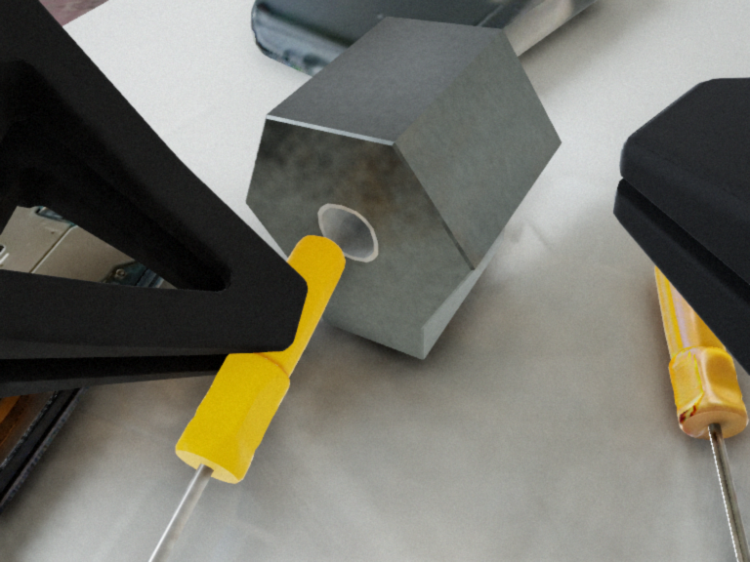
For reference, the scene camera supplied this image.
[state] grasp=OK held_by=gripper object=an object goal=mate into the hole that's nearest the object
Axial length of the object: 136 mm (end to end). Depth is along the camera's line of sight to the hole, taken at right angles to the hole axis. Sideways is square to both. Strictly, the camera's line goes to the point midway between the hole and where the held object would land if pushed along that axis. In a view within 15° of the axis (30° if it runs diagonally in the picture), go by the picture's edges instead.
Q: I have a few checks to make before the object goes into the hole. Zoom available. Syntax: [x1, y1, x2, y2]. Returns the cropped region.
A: [120, 130, 430, 440]
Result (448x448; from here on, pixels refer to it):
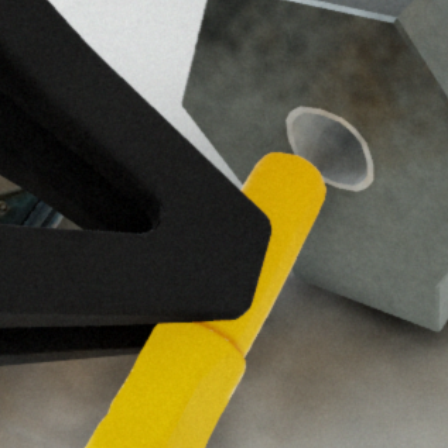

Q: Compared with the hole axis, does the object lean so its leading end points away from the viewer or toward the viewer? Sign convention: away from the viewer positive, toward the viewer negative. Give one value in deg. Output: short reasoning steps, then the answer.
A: If it were straight, the object would be seen about 56° from end-on
It's seen about 58° from end-on
Its back end leans 58 - 56 = 2° away from the viewer, so its leading end points toward the viewer
Answer: -2

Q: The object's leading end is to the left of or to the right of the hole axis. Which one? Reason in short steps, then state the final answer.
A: Leading end at [296, 170], hole at [329, 149]
Gap along the axis ≈ 6.7 mm
Pushed straight in, it lands at [321, 143]
Its miss has a component of 10.0 px to the left
Scale that way ≈ 6.56 px/mm
Offset = 10.0 / 6.56 = 1.5 mm
Answer: left

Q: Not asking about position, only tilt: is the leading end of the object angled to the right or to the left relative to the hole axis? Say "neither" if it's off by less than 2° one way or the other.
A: left

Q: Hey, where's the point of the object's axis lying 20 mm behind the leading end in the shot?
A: [238, 279]

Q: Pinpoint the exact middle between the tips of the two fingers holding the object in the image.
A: [246, 286]

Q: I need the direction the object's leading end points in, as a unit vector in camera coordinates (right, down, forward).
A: [0.36, -0.78, 0.52]

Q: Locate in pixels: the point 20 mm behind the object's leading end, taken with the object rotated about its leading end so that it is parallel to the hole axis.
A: [214, 260]

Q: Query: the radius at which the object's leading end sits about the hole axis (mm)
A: 1.5
